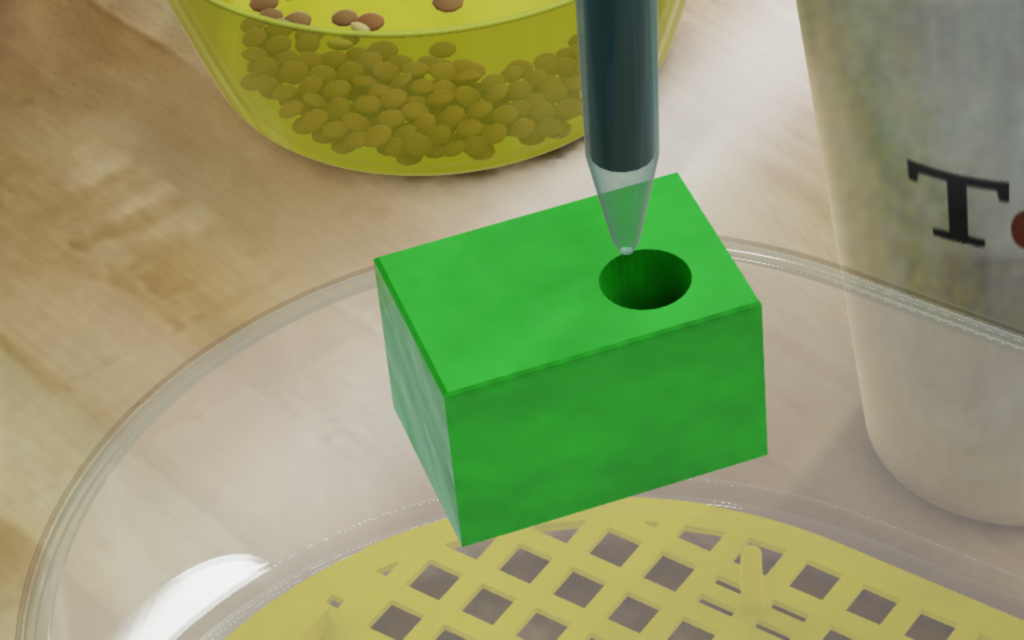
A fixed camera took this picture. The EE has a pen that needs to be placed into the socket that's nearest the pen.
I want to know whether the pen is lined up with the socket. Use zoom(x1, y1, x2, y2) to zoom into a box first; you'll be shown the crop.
zoom(450, 20, 800, 370)
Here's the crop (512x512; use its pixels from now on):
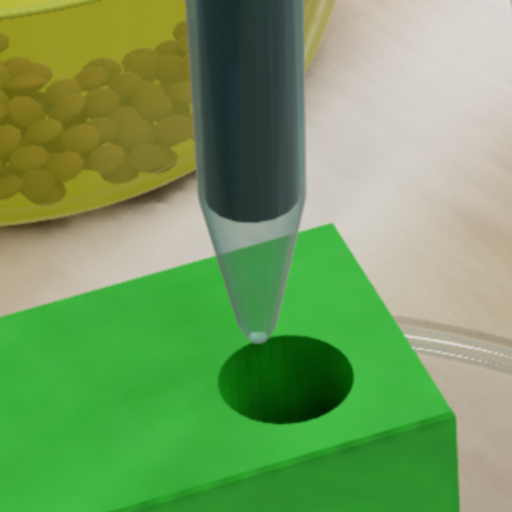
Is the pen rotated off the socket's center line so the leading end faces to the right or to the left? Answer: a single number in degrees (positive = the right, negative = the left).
-1
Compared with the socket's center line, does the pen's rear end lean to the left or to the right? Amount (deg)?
right, 1°
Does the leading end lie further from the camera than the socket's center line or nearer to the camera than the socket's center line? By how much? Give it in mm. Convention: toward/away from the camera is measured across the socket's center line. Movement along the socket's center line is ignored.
further, 3.8 mm
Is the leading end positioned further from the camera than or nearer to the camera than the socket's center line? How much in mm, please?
further, 3.8 mm
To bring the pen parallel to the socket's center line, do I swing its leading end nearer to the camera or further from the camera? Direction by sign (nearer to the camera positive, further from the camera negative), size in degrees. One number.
-1
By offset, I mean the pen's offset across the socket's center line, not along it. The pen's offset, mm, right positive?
-2.4 mm
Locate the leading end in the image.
(258, 337)
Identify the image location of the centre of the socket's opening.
(285, 379)
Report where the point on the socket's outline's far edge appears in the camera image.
(282, 335)
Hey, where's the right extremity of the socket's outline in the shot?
(353, 374)
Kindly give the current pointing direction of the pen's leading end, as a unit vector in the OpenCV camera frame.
[0.05, 0.76, 0.64]
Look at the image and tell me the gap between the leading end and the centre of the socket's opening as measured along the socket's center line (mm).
2.4 mm
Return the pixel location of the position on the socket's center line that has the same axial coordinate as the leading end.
(284, 360)
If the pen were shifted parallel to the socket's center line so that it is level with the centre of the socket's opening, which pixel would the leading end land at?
(259, 356)
